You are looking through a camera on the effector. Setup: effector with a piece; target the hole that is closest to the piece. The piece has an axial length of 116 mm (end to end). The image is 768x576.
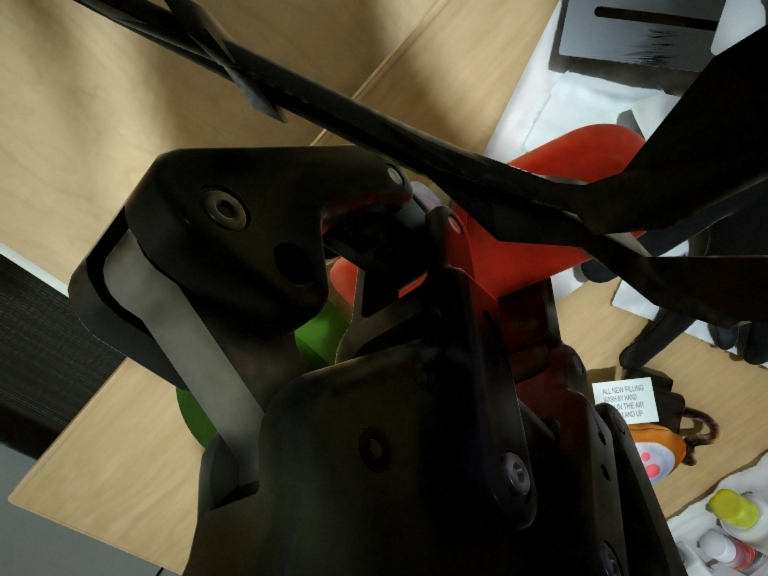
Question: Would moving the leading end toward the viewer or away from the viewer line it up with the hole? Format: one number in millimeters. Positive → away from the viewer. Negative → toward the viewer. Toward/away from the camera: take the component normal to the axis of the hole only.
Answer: -27
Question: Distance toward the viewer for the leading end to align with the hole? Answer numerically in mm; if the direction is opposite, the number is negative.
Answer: 27
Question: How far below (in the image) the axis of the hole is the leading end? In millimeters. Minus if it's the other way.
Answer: -14
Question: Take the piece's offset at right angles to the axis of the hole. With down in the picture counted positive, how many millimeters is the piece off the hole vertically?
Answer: -14 mm
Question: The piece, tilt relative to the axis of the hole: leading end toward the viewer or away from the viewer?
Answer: Away
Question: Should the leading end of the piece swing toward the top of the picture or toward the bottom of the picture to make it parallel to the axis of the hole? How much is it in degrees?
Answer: Down, 1°
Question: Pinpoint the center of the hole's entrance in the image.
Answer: x=296, y=365
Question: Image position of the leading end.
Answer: x=366, y=297
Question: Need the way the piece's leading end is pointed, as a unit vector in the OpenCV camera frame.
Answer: [-0.65, 0.30, 0.70]
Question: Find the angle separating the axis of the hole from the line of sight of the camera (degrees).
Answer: 35°
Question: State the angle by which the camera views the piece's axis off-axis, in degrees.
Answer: 43°
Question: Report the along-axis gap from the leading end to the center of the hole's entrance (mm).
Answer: 28 mm
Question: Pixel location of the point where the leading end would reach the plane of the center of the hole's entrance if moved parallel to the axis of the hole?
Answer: x=328, y=316
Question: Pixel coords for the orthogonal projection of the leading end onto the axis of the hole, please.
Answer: x=336, y=349
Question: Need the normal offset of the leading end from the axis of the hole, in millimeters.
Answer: 31 mm
